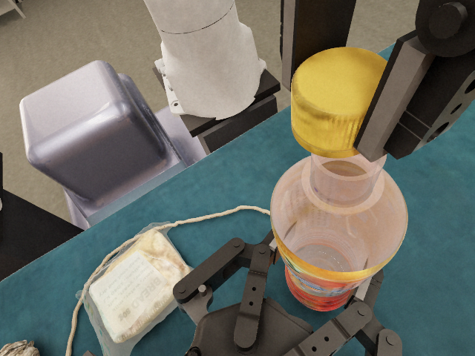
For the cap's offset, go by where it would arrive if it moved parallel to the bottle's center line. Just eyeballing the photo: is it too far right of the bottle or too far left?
It's too far left.
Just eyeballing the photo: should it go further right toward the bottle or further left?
It should go further right.
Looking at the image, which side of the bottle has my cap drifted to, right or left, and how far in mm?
Left, 6 mm
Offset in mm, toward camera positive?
-7 mm
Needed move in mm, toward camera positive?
7 mm
